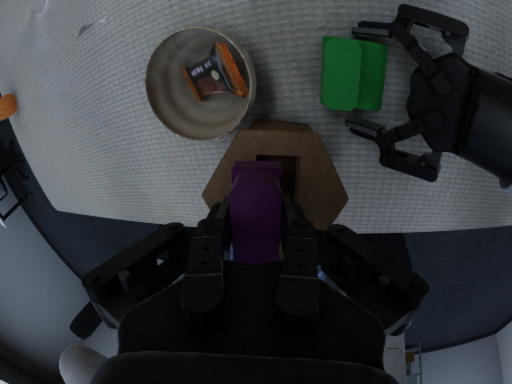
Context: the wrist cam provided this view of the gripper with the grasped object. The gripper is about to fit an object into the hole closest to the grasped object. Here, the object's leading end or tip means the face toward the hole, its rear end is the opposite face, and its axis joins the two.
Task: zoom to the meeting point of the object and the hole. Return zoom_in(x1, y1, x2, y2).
zoom_in(160, 80, 330, 250)
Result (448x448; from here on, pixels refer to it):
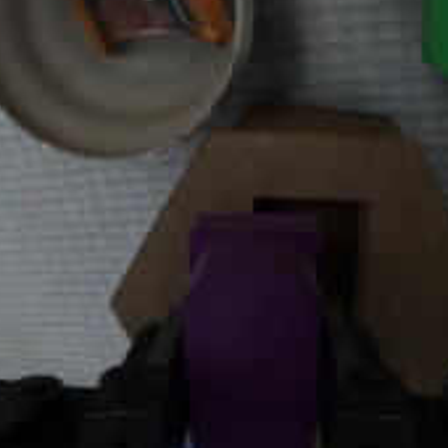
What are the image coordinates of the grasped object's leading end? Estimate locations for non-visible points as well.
(256, 323)
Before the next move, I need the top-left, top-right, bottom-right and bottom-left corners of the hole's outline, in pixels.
(251, 196), (371, 200), (357, 414), (246, 411)
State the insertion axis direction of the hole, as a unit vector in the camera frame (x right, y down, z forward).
[0.03, -0.19, 0.98]
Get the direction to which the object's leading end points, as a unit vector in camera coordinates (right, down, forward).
[0.03, -0.39, 0.92]
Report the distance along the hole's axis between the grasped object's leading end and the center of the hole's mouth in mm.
Hard to tell when looking along the axis: about 7 to 26 mm. A look from the side would settle it.
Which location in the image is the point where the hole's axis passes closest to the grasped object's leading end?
(311, 323)
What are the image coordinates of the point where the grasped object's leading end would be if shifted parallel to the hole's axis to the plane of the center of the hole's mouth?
(258, 309)
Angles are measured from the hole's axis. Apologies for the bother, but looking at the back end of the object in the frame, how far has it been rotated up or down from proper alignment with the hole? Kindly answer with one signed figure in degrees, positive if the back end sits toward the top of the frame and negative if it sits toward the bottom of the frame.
-12.4°
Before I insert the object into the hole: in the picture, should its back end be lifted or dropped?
Lifted
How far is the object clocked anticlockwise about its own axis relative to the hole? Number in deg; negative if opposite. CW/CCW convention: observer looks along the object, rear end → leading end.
1.1
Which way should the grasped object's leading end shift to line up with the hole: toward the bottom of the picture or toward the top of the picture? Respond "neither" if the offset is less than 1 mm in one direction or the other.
neither
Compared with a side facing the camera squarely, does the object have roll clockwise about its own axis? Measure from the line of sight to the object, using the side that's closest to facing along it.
no
